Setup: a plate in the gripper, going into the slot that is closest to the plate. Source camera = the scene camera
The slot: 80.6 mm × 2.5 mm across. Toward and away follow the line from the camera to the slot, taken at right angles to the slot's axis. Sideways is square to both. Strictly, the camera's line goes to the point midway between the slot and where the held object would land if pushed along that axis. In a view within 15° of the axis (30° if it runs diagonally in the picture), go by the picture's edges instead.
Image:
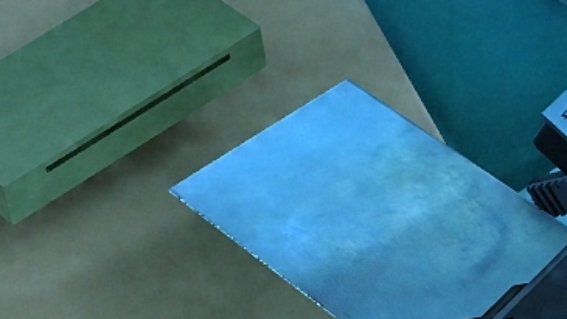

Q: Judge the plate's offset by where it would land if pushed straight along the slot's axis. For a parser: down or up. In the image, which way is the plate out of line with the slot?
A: up

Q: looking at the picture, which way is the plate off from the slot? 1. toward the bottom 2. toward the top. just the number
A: 2

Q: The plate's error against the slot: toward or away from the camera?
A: Away
